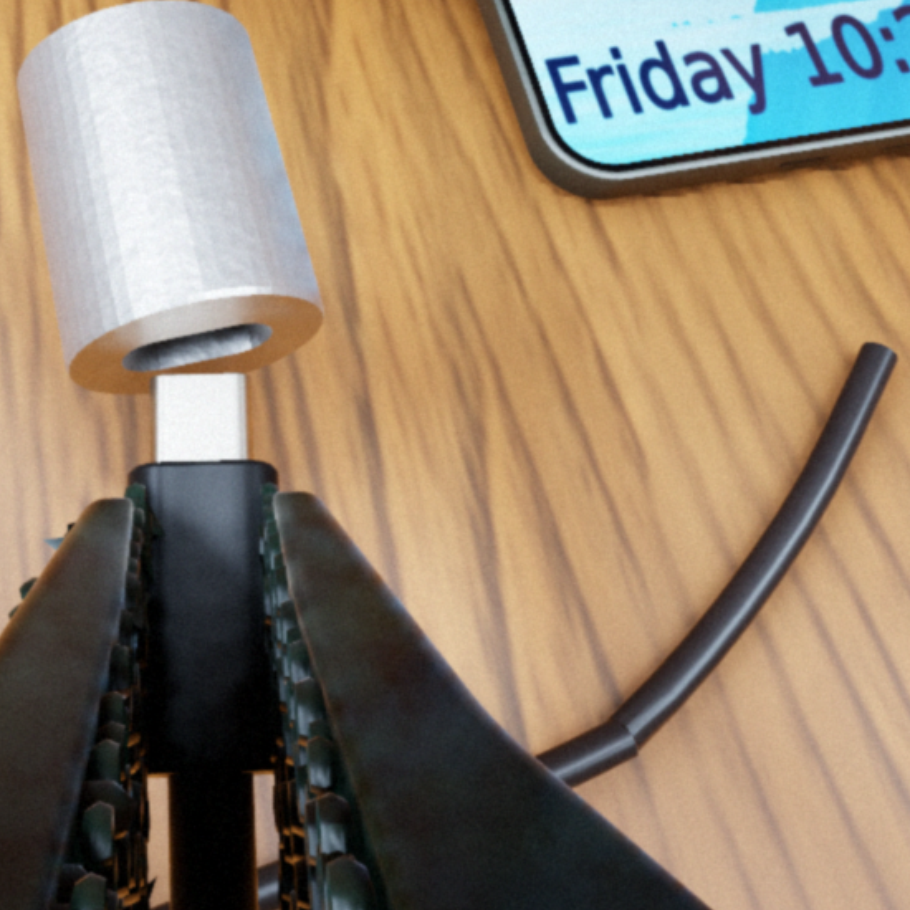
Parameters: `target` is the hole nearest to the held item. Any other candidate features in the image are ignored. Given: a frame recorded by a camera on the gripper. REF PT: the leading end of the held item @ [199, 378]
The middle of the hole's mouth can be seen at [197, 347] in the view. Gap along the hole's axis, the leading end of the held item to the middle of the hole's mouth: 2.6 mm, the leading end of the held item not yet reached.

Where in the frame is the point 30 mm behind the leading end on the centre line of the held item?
[210, 790]

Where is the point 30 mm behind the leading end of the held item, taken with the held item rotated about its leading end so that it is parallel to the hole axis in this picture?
[289, 779]

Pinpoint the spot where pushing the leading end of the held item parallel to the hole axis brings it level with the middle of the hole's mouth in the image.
[193, 348]

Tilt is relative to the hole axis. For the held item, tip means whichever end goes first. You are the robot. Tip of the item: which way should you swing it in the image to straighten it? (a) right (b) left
b

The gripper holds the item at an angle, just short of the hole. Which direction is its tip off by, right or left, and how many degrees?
Right, 11 degrees

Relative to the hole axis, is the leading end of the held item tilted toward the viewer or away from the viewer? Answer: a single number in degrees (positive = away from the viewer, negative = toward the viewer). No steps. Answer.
1

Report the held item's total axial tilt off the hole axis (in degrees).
11°
